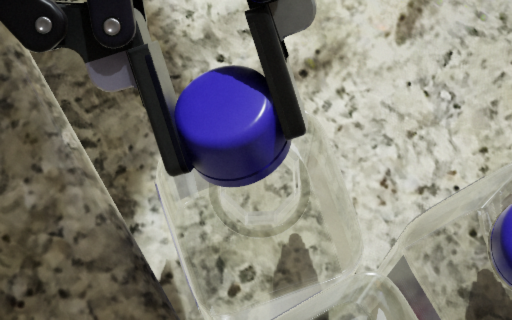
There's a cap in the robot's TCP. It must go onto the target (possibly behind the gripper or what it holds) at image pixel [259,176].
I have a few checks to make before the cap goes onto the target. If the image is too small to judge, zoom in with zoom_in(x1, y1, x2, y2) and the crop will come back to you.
zoom_in(100, 50, 360, 310)
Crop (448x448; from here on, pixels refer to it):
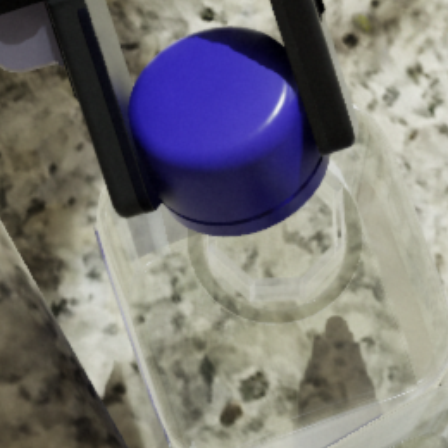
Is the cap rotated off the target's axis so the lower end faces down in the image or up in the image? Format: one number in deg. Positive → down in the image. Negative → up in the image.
23.1
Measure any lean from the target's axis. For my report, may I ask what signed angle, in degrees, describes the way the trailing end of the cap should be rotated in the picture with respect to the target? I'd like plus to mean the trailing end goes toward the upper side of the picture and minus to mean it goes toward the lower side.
-23.1°
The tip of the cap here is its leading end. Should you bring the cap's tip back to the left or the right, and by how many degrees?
The left, 15.3°
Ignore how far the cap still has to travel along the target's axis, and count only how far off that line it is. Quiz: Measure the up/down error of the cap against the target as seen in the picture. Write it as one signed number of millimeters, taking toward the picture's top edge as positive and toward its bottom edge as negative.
+7.7 mm
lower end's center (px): (242, 161)
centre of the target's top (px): (274, 217)
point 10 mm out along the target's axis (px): (275, 205)
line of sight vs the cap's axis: 39.7°
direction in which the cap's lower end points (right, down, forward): [0.26, 0.57, 0.78]
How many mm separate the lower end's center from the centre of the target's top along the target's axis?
Can't tell exactly when looking along the axis: about 0 to 31 mm. A side view would settle it.
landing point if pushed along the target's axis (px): (243, 173)
